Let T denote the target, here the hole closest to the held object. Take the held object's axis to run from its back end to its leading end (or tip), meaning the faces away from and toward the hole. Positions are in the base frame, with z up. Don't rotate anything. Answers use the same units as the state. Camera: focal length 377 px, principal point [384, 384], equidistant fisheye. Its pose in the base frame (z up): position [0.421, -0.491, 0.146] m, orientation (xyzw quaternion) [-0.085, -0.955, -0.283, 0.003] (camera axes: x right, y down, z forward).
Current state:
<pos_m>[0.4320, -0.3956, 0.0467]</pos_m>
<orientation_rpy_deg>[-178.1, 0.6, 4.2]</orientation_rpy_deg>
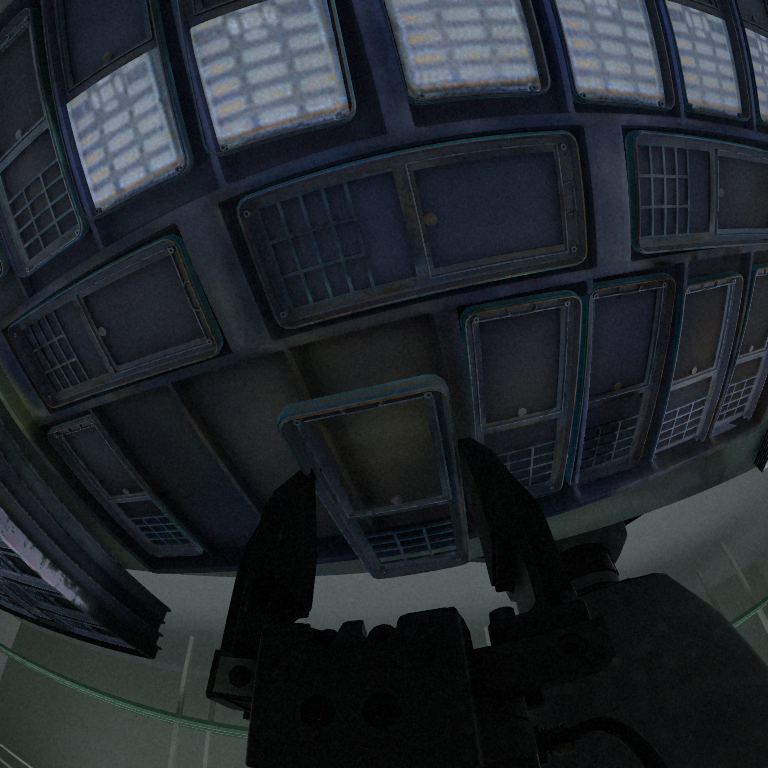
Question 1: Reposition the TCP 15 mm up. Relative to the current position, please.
[0.0000, 0.0000, 0.0150]
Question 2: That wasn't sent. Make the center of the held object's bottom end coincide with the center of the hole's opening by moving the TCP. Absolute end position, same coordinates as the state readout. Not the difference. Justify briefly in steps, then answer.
Now at [0.4320, -0.3956, 0.0467]
Move by [-0.0036, 0.0034, -0.0323]
x: 0.4320 - 0.0036 = 0.4284
y: -0.3956 + 0.0034 = -0.3922
z: 0.0467 - 0.0323 = 0.0144
Final answer: [0.4284, -0.3922, 0.0144]
